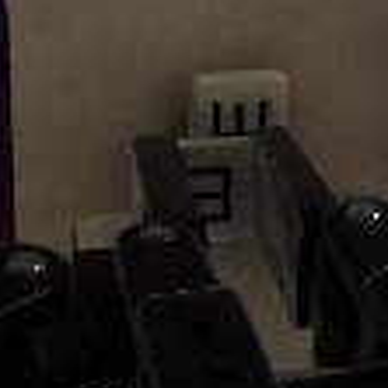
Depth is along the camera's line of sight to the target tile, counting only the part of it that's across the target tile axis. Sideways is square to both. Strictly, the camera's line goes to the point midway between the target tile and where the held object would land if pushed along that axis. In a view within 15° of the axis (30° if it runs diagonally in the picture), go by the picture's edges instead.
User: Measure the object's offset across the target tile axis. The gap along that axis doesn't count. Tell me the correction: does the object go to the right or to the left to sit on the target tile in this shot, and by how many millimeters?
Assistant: To the right, 11 millimeters
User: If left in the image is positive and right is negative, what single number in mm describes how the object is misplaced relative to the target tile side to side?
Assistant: +11 mm
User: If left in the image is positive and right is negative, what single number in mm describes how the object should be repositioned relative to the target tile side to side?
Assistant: -11 mm
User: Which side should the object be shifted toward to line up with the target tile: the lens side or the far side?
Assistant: the lens side
